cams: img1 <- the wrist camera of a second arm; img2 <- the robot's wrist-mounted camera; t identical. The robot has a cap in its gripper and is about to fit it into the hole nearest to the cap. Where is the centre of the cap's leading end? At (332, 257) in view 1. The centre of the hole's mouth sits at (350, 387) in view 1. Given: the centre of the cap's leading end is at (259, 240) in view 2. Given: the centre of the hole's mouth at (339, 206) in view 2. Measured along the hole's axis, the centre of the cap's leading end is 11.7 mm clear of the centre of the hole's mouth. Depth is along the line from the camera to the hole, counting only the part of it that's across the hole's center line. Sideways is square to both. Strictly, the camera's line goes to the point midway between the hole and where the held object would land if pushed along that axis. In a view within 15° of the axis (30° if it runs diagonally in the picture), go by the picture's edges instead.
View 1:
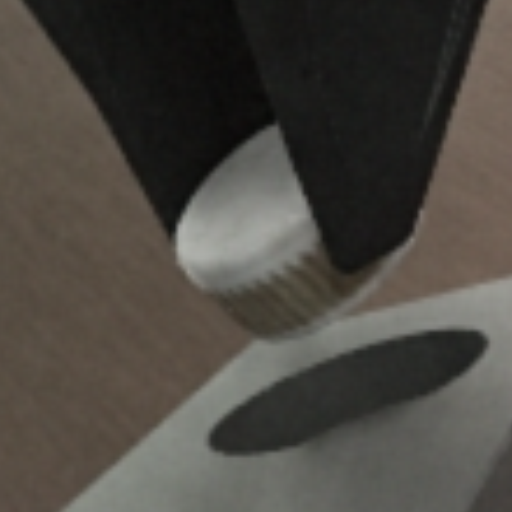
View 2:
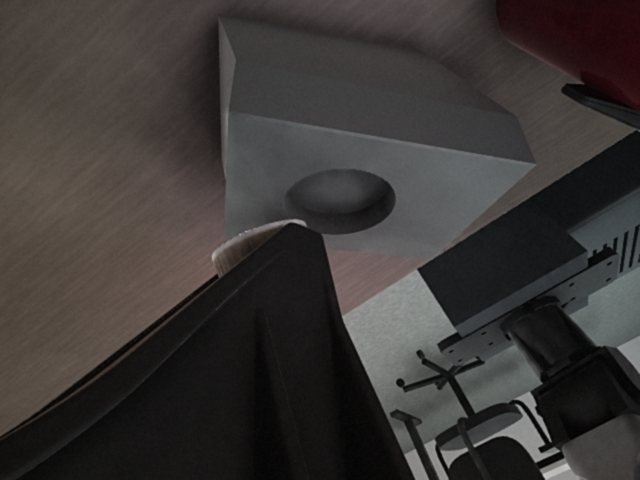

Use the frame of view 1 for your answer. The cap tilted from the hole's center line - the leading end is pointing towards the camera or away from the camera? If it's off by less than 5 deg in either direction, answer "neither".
away
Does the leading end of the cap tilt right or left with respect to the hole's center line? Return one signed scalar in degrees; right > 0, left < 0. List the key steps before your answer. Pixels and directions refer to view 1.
Leading end at (332, 257)
10 mm back along its center line: (285, 209)
If it were straight, that would be at (307, 189)
The difference has a component of 27.1 px left
At about 7.7 px/mm, that's 27.1 / 7.7 = 3.5 mm
Its tail end leans asin(3.5 / 10) = 20° that way, so its leading end points right
So: 20
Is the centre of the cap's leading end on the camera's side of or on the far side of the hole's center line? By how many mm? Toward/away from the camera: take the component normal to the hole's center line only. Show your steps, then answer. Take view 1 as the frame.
View 1: leading end at (332, 257), hole at (350, 387)
View 2: leading end at (259, 240), hole at (339, 206)
Let g be the gap along the axis, d the offset away from view 1's camera, and s the offset to the right in view 1
s ≈ 3.9 mm
In view 1 it looks 17.7 mm out along the axis: 0.97 g + 0.26 d = 17.7
In view 2 it looks -25.1 mm across the axis (right is positive): -0.99 d - 0.13 s = -25.1
Solving: g = 11.6 mm, d = 24.8 mm
So: far side, 24.8 mm
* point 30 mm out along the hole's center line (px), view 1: (263, 165)
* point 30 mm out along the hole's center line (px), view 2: (344, 293)
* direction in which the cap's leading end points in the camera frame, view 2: [-0.38, -0.90, 0.20]
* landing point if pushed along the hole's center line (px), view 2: (261, 209)
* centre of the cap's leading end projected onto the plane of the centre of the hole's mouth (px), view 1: (362, 334)
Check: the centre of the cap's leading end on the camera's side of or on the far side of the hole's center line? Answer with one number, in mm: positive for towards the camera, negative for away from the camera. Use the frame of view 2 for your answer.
-2.6
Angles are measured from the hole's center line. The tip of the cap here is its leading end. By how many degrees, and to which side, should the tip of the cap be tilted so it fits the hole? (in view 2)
22° to the right
